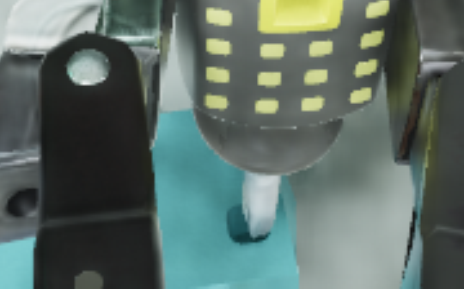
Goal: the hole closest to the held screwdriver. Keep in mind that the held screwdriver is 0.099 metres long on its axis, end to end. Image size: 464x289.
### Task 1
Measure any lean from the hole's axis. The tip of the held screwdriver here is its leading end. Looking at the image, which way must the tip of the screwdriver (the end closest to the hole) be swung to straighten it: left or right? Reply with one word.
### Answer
right
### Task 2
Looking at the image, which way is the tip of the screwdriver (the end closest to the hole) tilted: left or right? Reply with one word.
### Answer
left
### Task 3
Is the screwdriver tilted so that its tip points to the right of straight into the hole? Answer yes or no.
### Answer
no
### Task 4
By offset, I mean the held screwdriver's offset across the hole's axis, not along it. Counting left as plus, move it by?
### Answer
1.6 mm
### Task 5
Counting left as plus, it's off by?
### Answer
-1.6 mm
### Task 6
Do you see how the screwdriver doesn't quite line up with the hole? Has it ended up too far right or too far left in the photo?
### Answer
It's ended up too far right.
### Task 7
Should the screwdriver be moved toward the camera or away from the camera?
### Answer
away from the camera
